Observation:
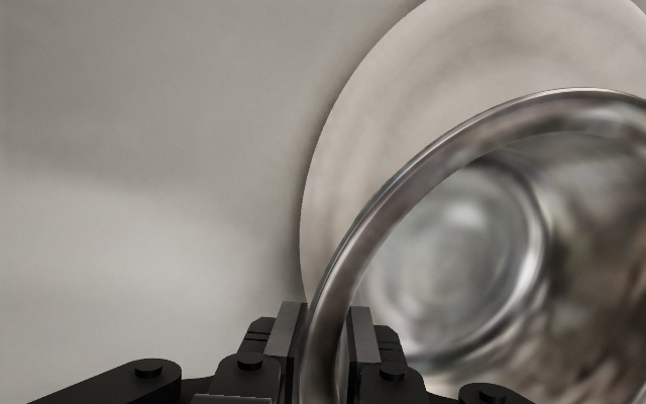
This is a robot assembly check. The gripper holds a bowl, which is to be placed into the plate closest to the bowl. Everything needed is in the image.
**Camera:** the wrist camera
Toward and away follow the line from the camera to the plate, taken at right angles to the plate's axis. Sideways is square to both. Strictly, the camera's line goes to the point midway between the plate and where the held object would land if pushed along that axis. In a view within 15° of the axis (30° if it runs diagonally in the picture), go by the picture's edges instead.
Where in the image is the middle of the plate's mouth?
[526, 215]
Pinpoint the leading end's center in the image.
[445, 263]
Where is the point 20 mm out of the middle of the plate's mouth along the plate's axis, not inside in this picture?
[564, 229]
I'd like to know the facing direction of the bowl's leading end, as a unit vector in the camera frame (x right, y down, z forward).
[-0.33, -0.34, 0.88]
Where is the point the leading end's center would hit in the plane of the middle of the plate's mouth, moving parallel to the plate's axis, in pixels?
[429, 253]
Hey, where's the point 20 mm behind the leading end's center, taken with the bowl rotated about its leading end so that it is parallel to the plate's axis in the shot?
[480, 284]
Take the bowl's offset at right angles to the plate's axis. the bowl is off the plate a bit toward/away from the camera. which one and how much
toward, 33.1 mm
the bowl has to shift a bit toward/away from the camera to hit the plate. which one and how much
away, 33.1 mm
